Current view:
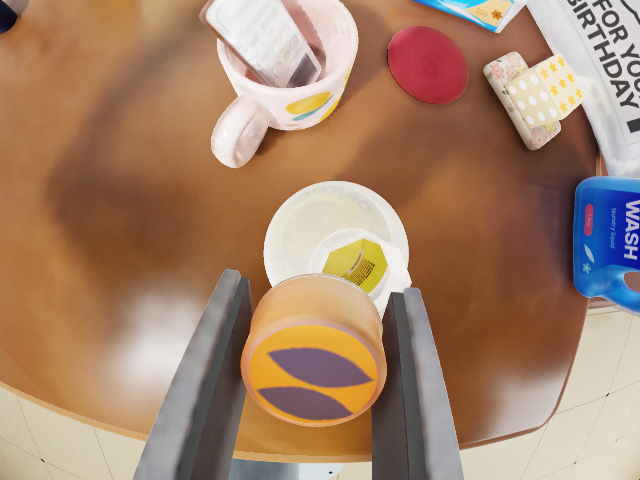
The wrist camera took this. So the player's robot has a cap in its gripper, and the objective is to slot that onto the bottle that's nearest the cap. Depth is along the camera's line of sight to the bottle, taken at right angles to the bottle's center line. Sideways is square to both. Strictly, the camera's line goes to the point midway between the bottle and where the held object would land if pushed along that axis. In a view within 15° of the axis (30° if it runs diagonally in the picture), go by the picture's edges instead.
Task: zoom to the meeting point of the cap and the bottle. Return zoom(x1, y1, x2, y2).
zoom(160, 170, 470, 480)
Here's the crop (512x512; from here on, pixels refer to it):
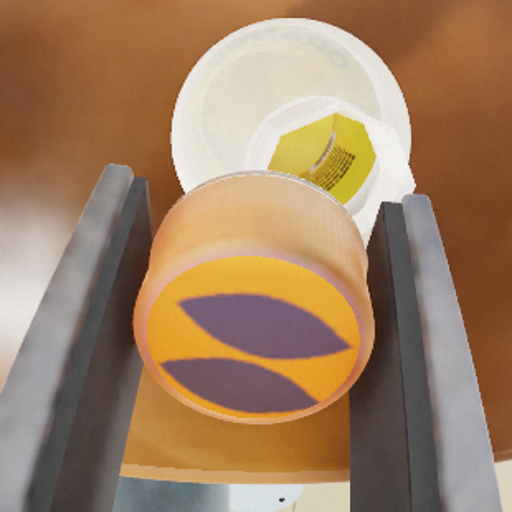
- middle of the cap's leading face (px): (259,268)
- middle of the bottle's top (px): (335,189)
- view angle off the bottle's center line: 18 degrees
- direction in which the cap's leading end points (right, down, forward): [0.04, -0.24, 0.97]
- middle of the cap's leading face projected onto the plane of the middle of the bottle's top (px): (257,255)
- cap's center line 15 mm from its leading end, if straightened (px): (265,312)

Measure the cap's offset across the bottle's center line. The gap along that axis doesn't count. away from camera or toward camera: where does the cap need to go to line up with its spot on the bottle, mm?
toward camera, 5.7 mm

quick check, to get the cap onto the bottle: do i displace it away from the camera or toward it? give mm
toward the camera, 5.7 mm

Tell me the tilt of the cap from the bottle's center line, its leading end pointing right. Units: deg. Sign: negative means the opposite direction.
+8

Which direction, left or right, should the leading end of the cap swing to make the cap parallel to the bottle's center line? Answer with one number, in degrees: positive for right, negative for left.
-8

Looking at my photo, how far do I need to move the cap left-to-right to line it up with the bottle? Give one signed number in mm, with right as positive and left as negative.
+16.3 mm

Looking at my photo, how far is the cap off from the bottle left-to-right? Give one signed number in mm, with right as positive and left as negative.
-16.3 mm

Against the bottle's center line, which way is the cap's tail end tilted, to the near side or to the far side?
far side

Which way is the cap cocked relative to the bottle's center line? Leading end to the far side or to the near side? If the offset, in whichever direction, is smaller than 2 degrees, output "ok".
near side
